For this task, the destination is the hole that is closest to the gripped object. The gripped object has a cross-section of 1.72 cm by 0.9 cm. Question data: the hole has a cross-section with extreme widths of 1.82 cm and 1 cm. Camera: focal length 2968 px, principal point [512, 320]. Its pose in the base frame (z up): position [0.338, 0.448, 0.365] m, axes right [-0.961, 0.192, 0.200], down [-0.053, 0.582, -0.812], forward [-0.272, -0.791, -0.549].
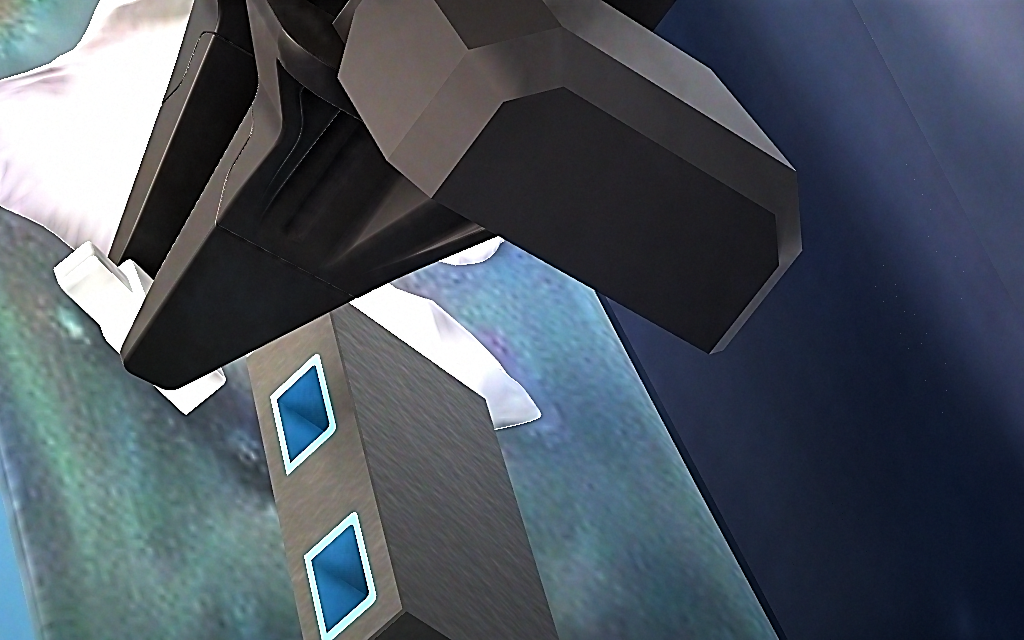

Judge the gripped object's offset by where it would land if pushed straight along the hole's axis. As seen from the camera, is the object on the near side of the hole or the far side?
near
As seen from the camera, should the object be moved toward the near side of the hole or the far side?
far
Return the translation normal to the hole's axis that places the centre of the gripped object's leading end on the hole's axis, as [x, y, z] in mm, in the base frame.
[-1.8, -3.8, 2.6]
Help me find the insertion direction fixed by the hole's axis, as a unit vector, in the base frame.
[-0.83, 0.00, -0.56]
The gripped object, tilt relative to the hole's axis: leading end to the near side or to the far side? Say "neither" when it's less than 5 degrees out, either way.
neither
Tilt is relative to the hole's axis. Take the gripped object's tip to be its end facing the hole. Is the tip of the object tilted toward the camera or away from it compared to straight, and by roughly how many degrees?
Away from the camera, 3.6°
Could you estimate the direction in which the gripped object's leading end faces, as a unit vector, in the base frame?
[-0.73, 0.01, -0.69]
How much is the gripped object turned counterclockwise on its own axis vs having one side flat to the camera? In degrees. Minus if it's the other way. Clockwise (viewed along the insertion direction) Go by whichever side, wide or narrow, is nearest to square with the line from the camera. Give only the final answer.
-13.5
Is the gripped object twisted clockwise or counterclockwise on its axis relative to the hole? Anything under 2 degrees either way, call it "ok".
Counterclockwise
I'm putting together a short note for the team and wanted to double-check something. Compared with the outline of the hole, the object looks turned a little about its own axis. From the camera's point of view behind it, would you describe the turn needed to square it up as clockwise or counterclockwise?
Clockwise
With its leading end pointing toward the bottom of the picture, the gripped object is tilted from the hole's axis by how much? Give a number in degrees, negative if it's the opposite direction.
8.5
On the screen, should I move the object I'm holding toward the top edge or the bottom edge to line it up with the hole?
top
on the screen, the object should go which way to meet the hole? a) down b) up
b
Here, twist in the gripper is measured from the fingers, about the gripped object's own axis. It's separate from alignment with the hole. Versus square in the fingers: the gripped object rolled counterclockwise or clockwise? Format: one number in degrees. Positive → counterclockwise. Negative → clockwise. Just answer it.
-0.9
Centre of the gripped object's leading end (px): [198, 374]
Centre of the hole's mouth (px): [302, 412]
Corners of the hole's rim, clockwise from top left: [276, 399], [315, 363], [330, 426], [290, 463]
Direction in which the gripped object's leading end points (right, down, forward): [0.56, 0.60, 0.57]
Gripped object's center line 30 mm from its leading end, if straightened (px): [63, 284]
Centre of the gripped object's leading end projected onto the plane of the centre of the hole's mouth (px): [293, 437]
